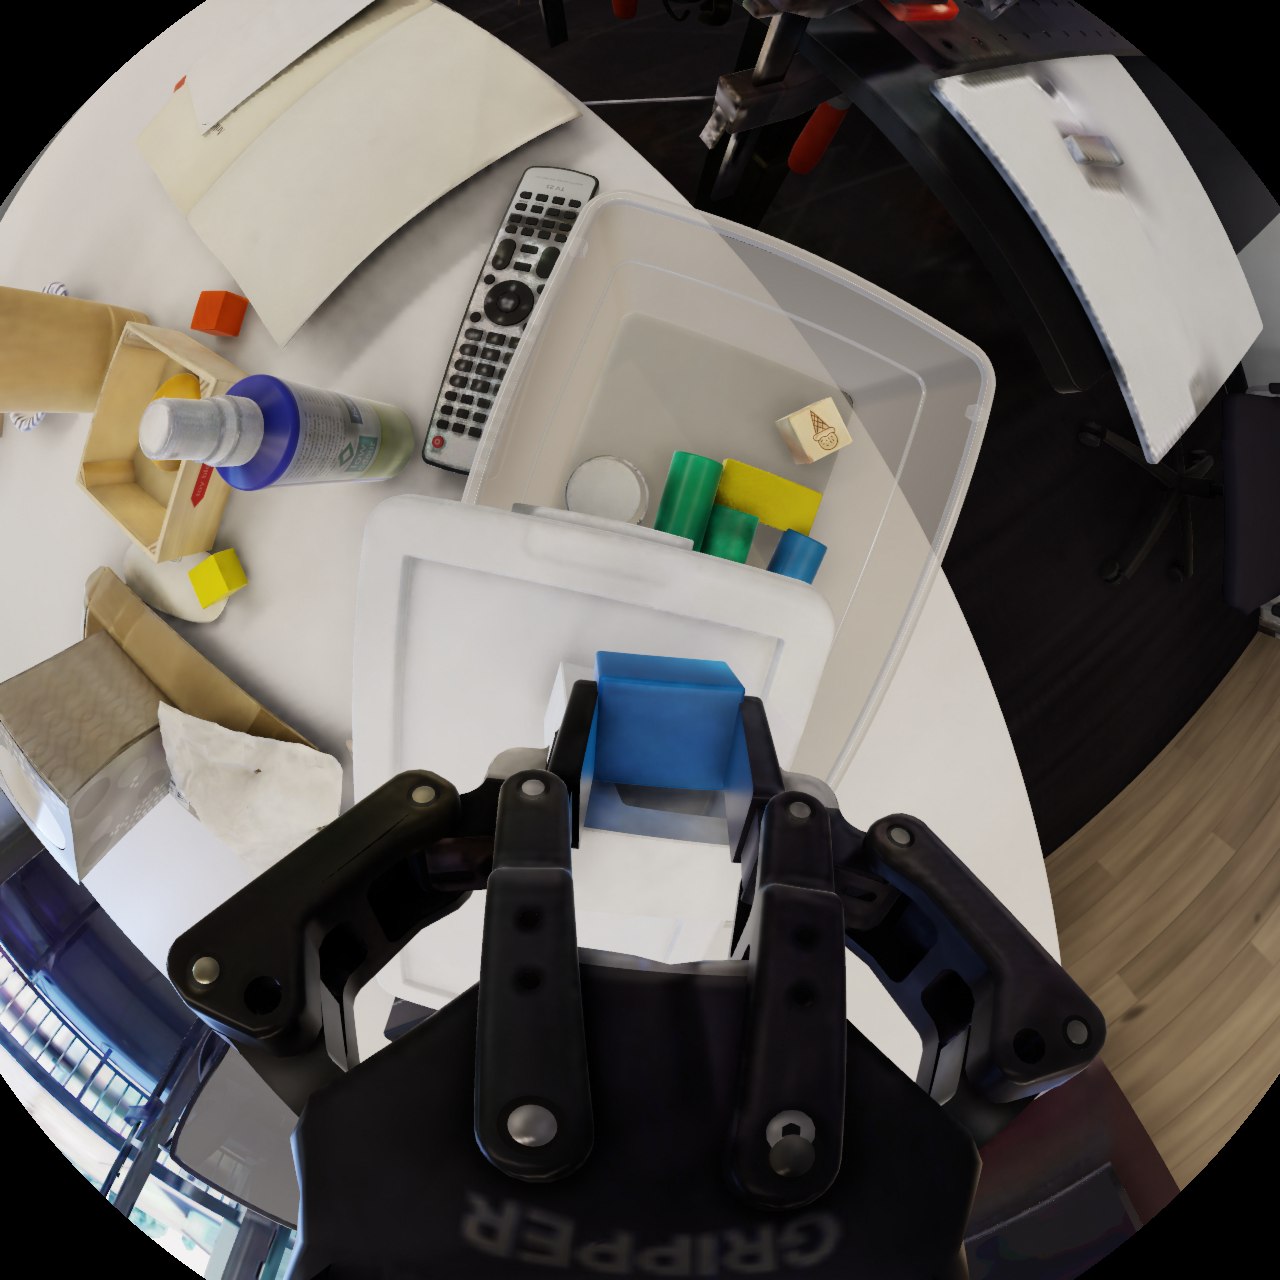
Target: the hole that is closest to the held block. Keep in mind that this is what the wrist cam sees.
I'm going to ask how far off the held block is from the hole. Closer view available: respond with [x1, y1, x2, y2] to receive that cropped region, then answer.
[460, 540, 800, 880]
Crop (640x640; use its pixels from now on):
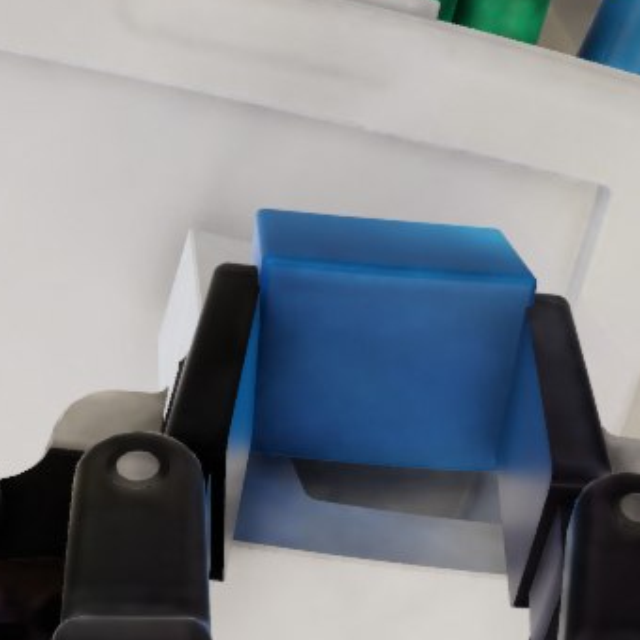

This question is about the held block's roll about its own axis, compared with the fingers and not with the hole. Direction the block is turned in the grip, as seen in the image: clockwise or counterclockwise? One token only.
counterclockwise

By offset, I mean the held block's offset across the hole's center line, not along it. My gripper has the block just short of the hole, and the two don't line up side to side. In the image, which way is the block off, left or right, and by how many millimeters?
Left, 8.0 mm

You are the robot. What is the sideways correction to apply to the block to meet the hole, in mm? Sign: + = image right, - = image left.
+8.0 mm

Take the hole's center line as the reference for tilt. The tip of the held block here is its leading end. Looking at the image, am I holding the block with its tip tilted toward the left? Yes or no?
No

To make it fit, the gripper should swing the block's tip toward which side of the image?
Left

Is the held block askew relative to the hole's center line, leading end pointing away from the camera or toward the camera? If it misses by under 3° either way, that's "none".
away

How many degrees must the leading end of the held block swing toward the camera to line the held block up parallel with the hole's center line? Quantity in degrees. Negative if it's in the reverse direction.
+6

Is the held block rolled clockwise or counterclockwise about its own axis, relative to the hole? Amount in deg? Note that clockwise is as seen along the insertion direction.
clockwise, 10°

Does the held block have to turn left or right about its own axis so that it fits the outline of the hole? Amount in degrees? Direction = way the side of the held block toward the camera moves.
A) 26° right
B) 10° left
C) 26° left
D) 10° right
D

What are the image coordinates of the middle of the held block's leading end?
(364,433)

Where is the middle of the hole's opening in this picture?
(407,477)

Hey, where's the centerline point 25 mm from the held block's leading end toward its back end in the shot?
(386,274)

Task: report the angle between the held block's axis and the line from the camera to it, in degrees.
57°

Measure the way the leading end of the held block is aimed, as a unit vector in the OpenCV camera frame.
[-0.10, 0.94, 0.34]

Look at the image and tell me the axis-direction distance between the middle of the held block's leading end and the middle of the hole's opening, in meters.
0.0049 m

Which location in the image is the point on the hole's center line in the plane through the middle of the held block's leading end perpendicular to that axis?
(419,449)
